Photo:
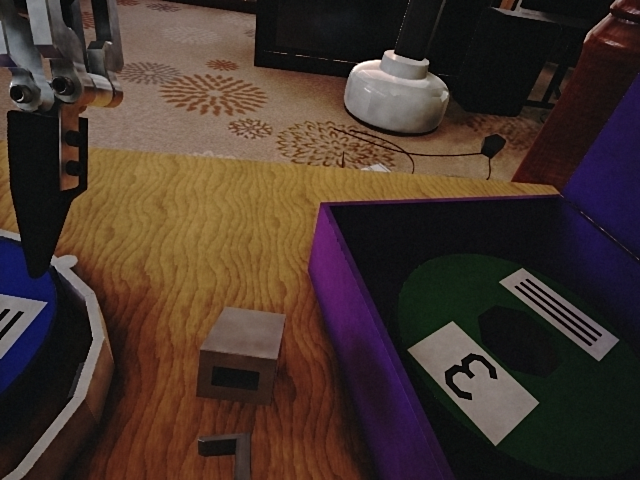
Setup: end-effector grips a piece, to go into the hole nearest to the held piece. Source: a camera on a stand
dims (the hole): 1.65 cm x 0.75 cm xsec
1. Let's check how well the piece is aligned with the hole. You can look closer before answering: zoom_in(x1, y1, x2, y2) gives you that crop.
zoom_in(130, 310, 300, 480)
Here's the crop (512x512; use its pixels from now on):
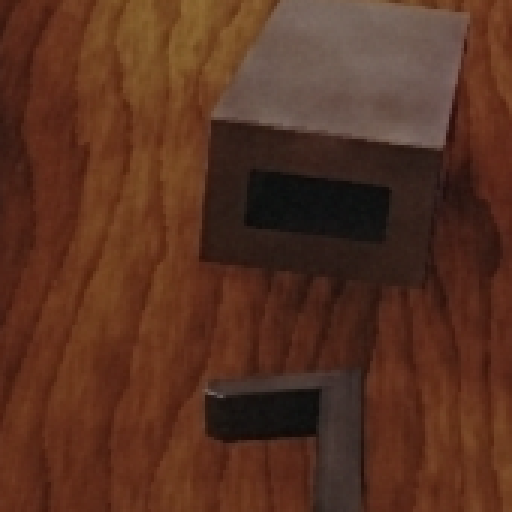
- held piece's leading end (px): [286, 394]
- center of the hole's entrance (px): [317, 206]
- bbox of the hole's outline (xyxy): [244, 169, 390, 243]
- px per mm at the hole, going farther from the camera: 7.6
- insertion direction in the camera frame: [0.00, -0.22, 0.97]

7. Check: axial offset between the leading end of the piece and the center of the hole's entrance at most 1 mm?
no
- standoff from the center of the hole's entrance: 32 mm
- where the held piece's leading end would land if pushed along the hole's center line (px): [351, 193]
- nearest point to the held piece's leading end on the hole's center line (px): [242, 410]

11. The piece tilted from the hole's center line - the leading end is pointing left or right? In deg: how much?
left, 9°

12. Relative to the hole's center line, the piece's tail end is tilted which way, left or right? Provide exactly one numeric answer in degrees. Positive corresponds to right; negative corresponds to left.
9

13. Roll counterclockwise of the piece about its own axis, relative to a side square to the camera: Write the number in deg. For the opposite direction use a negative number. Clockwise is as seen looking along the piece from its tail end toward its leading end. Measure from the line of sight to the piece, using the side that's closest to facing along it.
5

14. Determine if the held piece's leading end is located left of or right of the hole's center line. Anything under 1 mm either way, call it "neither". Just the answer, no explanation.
right

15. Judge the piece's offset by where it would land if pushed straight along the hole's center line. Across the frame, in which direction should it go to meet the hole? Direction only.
left

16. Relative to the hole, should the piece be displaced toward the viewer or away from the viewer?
Away from the viewer

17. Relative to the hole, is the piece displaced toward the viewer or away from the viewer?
Toward the viewer

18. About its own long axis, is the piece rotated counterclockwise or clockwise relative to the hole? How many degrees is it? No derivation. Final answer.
counterclockwise, 5°
